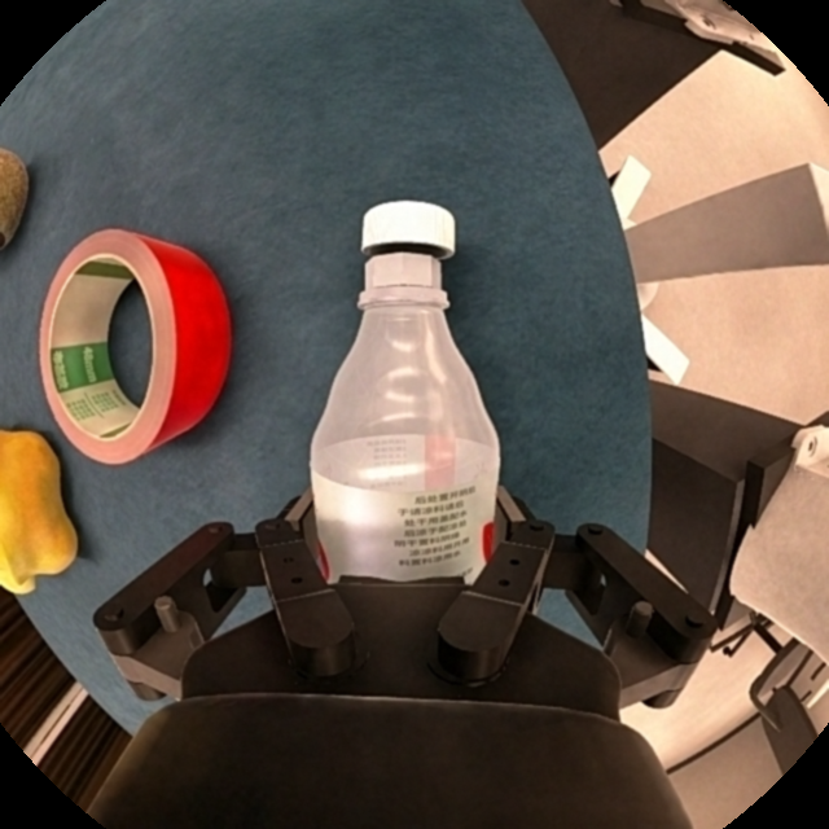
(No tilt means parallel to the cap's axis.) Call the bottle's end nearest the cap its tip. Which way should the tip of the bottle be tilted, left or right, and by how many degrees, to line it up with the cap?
Right, 1.9 degrees

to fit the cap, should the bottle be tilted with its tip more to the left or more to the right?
right

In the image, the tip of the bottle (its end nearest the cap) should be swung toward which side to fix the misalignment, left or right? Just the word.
right

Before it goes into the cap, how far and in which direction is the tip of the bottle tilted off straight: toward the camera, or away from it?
3.7° away from the camera

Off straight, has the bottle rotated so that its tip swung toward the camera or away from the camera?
Away from the camera

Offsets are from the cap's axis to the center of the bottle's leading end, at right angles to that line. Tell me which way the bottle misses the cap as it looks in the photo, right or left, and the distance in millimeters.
Left, 2 millimeters

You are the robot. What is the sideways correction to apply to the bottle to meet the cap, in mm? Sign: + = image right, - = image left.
+2 mm
